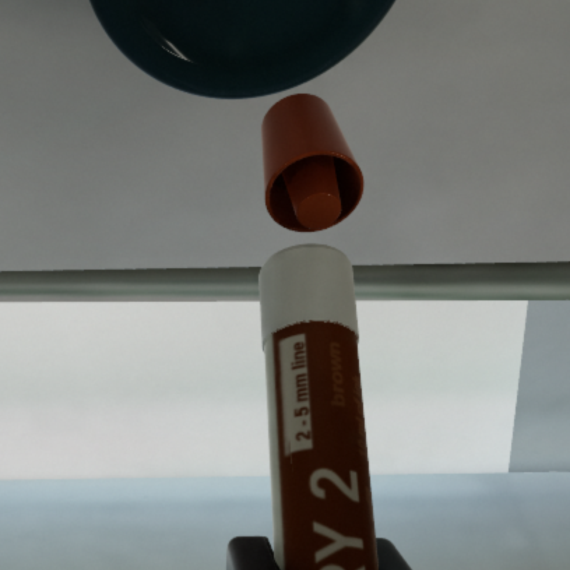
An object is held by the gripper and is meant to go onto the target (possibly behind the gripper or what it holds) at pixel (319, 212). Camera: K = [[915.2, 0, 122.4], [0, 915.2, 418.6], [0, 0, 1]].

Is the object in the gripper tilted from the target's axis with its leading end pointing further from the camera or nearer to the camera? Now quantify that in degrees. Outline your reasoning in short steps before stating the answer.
If it were straight, the object would be seen about 43° from end-on
It's seen about 56° from end-on
Its back end leans 56 - 43 = 13° further from the camera, so its leading end points nearer to the camera
So: 13 degrees nearer
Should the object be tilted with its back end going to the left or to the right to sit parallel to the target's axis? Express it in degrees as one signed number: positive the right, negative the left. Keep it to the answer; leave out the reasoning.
7
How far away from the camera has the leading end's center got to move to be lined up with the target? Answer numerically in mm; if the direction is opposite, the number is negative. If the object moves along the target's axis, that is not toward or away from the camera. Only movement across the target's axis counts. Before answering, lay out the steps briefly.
Leading end at [304, 268], target at [319, 212]
Gap along the axis ≈ 4.7 mm
Pushed straight on, it lands at [301, 252]
Its miss has a component of 34.3 px further from the camera
Scale that way ≈ 3.96 px/mm
Offset = 34.3 / 3.96 = 8.7 mm
So: -8.7
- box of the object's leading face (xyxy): [258, 241, 351, 293]
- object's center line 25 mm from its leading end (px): [313, 384]
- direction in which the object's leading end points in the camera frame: [0.02, -0.91, 0.42]
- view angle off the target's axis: 40 degrees
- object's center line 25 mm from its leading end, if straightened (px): [327, 364]
